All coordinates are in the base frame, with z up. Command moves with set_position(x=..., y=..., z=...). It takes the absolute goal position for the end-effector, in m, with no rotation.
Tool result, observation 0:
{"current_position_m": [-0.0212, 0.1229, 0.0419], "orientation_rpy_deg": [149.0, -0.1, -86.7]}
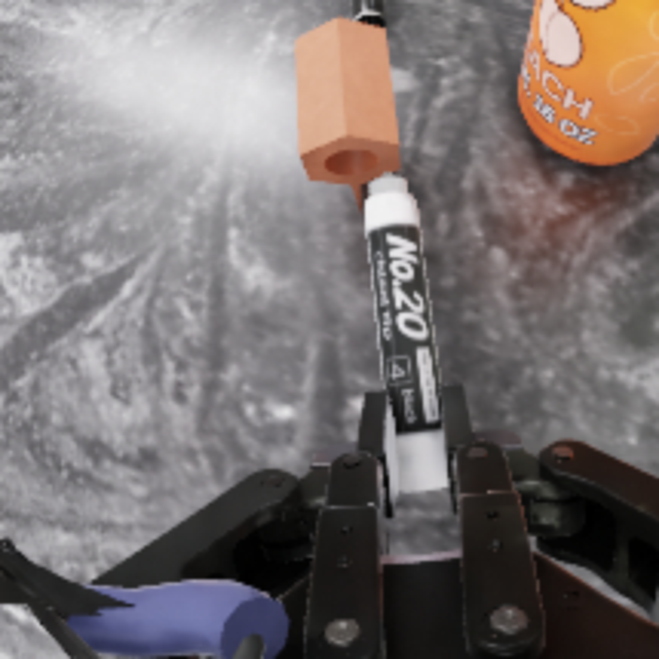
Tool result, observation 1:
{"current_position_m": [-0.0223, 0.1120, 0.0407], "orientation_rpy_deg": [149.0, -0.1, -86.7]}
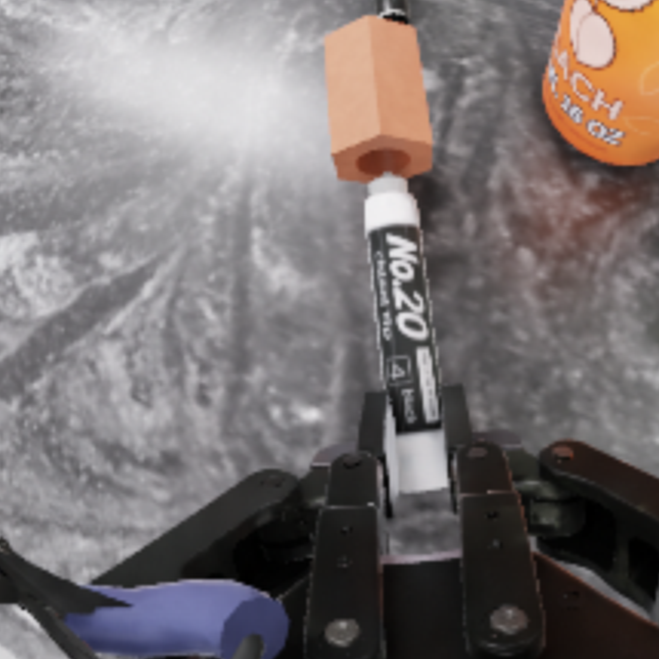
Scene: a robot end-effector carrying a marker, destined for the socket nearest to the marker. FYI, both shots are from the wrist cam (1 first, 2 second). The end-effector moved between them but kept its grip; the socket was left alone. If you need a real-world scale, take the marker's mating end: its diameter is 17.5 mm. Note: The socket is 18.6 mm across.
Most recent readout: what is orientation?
[149.0, -0.1, -86.7]

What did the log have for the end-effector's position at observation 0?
[-0.0212, 0.1229, 0.0419]
